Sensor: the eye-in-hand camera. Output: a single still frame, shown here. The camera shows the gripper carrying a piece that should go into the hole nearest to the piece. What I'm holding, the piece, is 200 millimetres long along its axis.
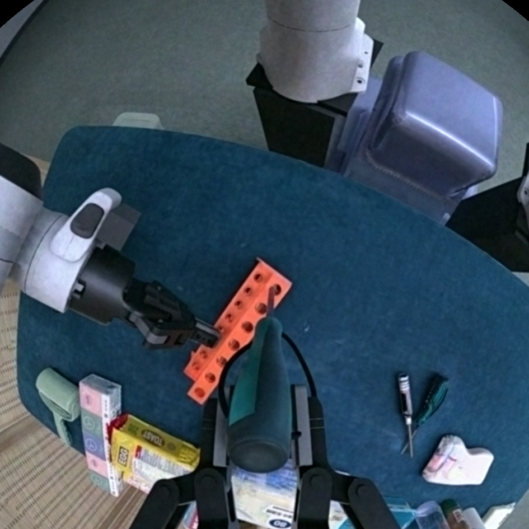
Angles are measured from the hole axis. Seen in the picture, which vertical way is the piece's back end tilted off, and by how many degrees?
Down, 14°
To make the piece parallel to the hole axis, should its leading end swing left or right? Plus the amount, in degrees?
Right, 4°
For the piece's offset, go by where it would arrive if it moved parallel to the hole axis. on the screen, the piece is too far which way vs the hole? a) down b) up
b
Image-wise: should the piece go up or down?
Down
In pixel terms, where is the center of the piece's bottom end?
(272, 287)
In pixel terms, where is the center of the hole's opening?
(275, 289)
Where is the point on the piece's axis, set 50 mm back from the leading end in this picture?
(270, 305)
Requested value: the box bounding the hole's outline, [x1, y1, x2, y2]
[269, 283, 281, 295]
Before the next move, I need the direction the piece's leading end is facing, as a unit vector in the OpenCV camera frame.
[0.04, -0.41, 0.91]
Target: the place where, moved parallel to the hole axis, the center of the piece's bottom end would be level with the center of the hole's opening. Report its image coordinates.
(273, 286)
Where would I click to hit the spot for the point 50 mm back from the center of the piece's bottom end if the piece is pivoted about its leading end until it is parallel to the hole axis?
(266, 290)
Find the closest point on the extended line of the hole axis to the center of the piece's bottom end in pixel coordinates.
(274, 290)
